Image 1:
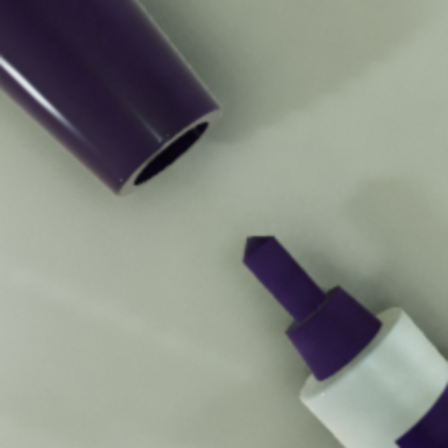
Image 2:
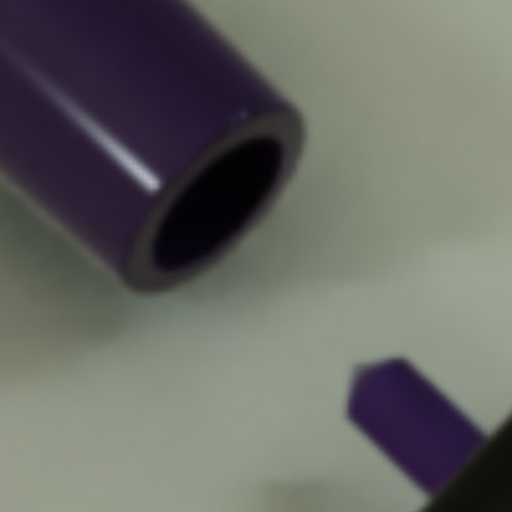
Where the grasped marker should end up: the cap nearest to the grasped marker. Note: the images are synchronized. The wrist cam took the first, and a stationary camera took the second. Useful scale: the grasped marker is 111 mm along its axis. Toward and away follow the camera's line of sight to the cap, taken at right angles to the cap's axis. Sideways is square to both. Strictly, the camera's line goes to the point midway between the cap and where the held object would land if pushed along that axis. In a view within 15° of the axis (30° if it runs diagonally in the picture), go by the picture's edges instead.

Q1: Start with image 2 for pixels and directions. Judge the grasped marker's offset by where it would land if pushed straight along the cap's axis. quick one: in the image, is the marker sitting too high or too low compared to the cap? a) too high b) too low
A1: b
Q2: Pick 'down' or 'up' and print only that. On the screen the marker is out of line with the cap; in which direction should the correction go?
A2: up
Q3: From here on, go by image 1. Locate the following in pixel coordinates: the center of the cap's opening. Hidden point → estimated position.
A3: (171, 153)
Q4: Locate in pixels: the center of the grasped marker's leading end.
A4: (246, 236)
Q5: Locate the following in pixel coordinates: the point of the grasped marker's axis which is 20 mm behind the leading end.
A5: (354, 356)
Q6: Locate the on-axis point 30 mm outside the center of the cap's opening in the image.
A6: (344, 339)
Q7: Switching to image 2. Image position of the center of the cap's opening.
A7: (218, 204)
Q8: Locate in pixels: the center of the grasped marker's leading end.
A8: (352, 365)
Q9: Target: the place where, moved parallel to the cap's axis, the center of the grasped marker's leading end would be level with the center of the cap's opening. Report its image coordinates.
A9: (203, 224)
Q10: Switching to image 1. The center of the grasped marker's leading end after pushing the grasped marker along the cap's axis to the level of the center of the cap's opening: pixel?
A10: (172, 156)
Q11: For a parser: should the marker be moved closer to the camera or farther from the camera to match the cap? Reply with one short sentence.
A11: It should be moved closer to the camera.
